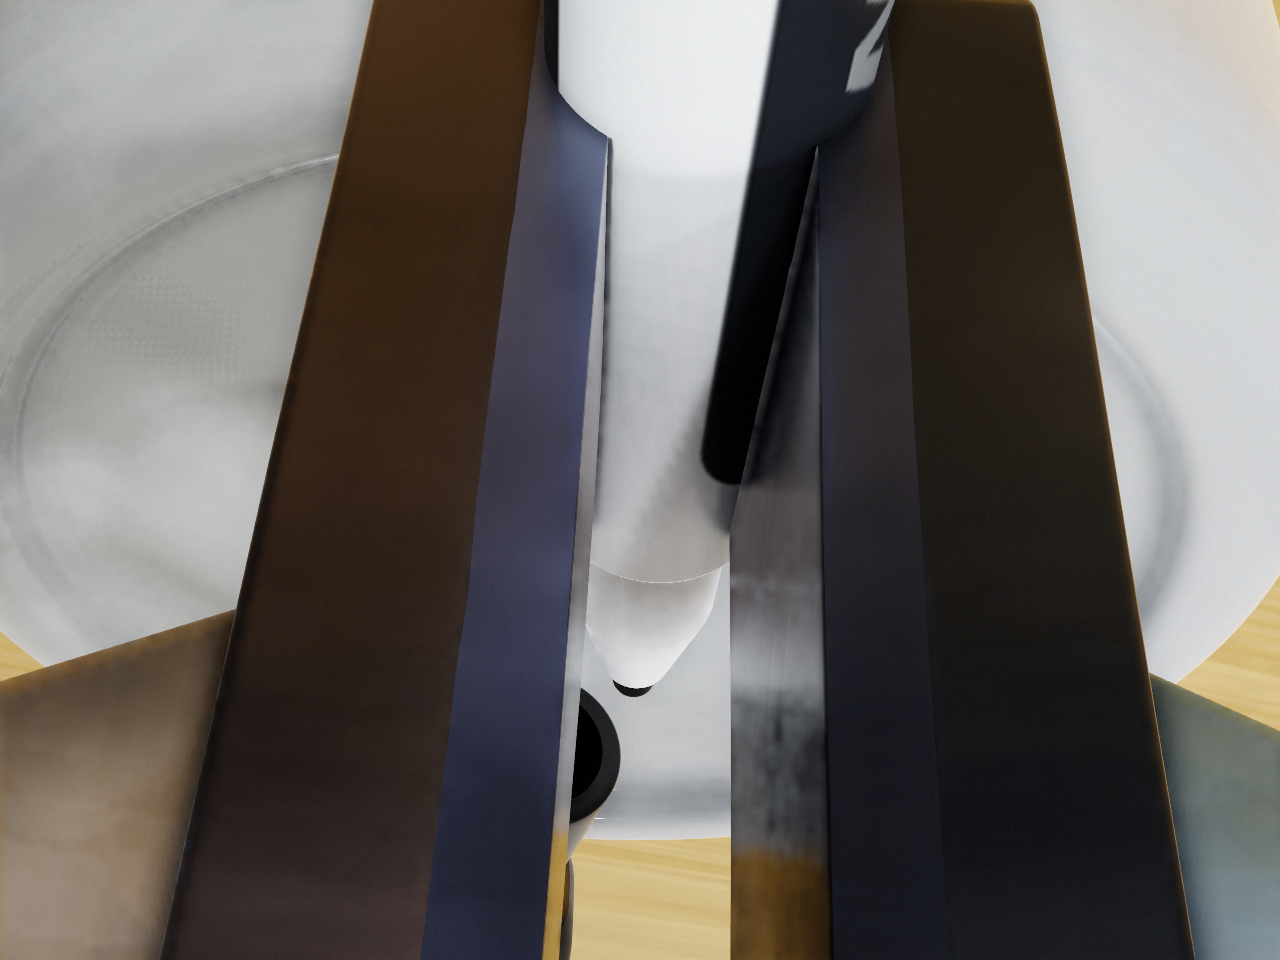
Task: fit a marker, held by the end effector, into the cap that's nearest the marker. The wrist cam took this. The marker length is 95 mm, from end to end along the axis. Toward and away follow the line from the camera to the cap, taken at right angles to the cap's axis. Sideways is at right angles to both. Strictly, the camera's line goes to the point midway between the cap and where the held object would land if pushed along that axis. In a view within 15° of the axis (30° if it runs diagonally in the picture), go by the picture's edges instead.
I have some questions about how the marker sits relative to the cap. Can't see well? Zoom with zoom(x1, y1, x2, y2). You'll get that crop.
zoom(450, 190, 1100, 840)
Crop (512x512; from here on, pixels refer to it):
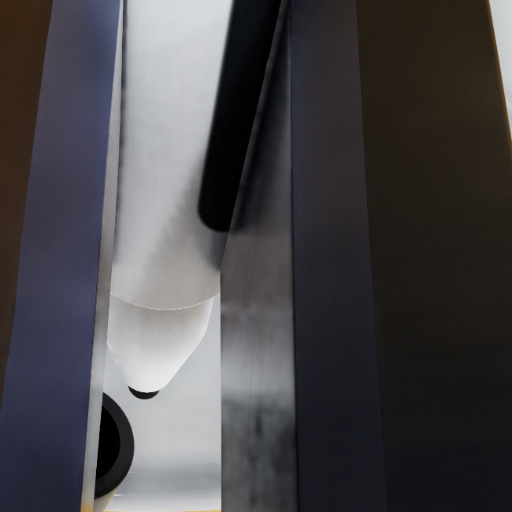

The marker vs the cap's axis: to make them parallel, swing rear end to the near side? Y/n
No

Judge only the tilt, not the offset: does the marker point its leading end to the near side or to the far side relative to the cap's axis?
Far side

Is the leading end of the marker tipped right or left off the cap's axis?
Right

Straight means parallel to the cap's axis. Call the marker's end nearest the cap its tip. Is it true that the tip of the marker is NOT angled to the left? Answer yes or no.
yes

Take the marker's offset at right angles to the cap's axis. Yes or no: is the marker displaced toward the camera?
No

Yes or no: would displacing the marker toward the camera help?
Yes

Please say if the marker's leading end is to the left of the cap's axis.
No

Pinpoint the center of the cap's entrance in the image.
(72, 437)

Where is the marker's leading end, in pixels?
(143, 393)

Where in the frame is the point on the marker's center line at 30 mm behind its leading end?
(174, 140)

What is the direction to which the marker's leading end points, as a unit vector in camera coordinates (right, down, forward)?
[-0.06, 0.54, 0.84]

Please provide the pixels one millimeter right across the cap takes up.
13.5

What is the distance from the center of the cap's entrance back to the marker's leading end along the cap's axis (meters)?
0.0058 m

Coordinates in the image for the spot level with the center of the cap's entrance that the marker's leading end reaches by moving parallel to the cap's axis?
(122, 429)
